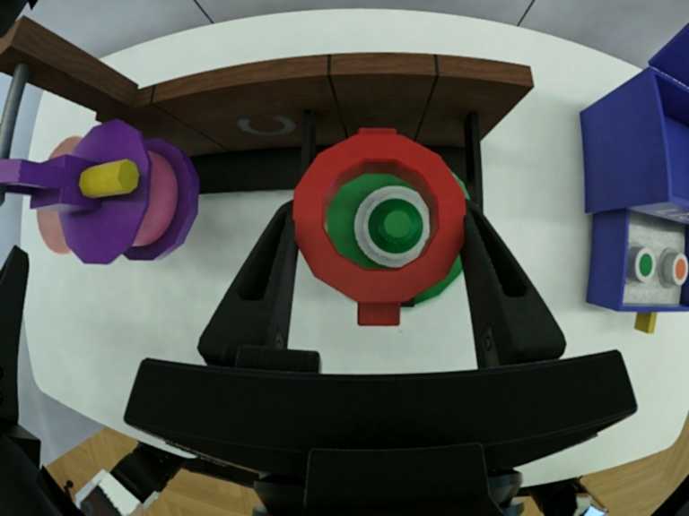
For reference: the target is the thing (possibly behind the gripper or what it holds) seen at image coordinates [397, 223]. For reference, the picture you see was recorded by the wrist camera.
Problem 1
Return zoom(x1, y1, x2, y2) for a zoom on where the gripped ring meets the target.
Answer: zoom(210, 40, 500, 330)
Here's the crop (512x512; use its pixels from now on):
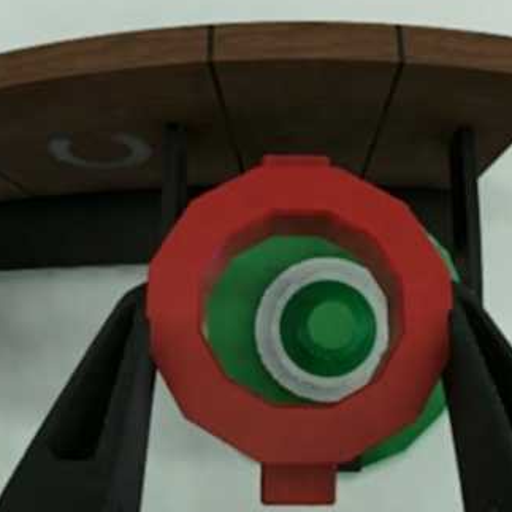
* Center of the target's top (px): (332, 324)
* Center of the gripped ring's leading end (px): (298, 321)
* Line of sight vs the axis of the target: 5 degrees
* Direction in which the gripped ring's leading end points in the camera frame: [0.04, 0.13, 0.99]
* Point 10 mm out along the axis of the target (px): (334, 322)
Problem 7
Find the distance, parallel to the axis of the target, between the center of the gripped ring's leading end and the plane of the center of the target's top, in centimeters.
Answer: Can't tell exactly when looking along the axis: about 3.10 to 4.90 cm. A side view would help.
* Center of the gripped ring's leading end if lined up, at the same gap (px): (344, 312)
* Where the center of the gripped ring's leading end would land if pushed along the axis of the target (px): (297, 331)
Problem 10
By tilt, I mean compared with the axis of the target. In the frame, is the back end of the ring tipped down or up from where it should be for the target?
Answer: up
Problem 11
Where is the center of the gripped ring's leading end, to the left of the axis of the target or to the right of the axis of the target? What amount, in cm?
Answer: 1.04 cm left
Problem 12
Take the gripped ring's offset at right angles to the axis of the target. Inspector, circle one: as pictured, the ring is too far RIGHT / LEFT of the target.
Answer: Left
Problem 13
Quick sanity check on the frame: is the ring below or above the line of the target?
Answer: Below
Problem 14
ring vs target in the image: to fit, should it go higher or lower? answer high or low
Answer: high
